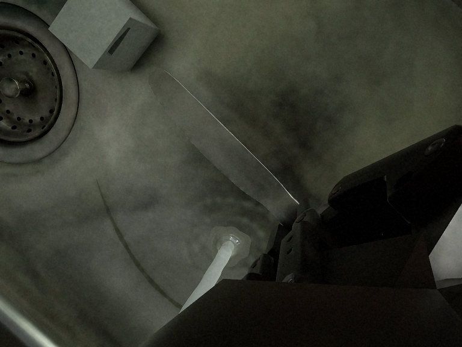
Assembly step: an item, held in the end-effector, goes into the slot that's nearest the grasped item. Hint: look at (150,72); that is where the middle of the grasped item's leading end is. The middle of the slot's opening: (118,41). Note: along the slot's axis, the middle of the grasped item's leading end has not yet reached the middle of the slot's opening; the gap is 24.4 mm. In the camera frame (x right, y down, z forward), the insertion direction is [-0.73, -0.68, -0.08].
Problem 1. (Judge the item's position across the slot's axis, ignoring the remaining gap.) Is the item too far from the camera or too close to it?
Too close to the camera, by 2.3 mm.
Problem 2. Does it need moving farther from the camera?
Yes.
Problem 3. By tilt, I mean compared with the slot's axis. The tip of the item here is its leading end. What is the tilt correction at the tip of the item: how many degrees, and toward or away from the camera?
10.8° toward the camera
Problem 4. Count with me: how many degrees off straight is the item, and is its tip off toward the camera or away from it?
10.8 degrees, away from the camera.
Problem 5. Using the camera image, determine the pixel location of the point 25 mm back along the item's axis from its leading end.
(181,104)
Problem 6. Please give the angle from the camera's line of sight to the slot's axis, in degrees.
68.6
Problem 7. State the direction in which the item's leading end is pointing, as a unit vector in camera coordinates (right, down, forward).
[-0.70, -0.71, 0.11]
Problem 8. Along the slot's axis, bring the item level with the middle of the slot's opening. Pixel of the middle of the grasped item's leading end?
(117,40)
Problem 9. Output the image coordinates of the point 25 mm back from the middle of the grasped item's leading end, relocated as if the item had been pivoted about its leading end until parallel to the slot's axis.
(184,104)
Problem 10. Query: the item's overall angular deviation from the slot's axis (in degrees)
10.9
